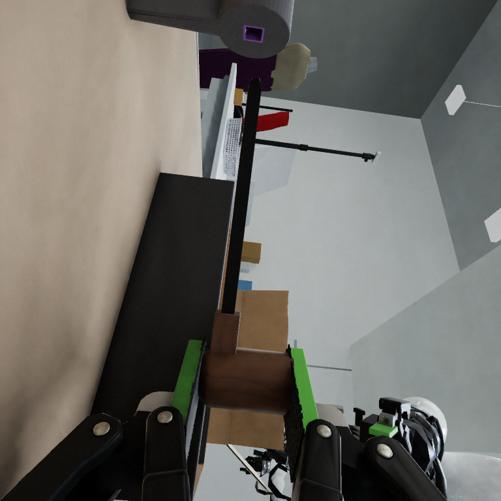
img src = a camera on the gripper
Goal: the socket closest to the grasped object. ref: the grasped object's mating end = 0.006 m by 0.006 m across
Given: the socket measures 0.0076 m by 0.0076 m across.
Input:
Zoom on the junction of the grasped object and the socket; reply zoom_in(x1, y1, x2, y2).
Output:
zoom_in(170, 0, 350, 180)
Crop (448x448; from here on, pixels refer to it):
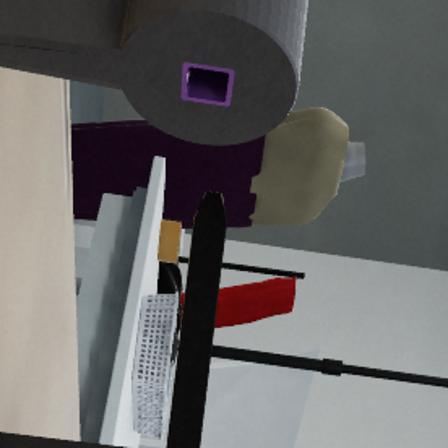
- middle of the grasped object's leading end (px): (213, 195)
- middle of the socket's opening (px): (207, 85)
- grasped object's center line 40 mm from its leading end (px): (187, 413)
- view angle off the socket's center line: 52 degrees
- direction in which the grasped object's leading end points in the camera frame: [0.12, -0.99, 0.02]
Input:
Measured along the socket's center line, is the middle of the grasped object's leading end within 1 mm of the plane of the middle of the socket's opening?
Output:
no
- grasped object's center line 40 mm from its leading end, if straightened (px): (188, 408)
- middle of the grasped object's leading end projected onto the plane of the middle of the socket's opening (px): (227, 81)
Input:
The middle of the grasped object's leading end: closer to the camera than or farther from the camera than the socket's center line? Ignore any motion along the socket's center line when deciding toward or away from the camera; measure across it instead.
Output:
closer
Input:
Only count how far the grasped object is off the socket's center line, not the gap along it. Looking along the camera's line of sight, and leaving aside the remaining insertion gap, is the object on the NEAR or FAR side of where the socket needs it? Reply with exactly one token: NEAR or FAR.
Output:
NEAR
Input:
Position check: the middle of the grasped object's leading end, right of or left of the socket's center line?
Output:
right
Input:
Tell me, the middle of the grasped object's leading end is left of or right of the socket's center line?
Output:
right
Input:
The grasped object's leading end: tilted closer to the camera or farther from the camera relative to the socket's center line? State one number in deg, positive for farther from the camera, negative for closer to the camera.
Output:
-4
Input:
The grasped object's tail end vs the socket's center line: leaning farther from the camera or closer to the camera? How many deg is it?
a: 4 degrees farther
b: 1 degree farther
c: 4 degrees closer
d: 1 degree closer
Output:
a
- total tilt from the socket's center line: 4 degrees
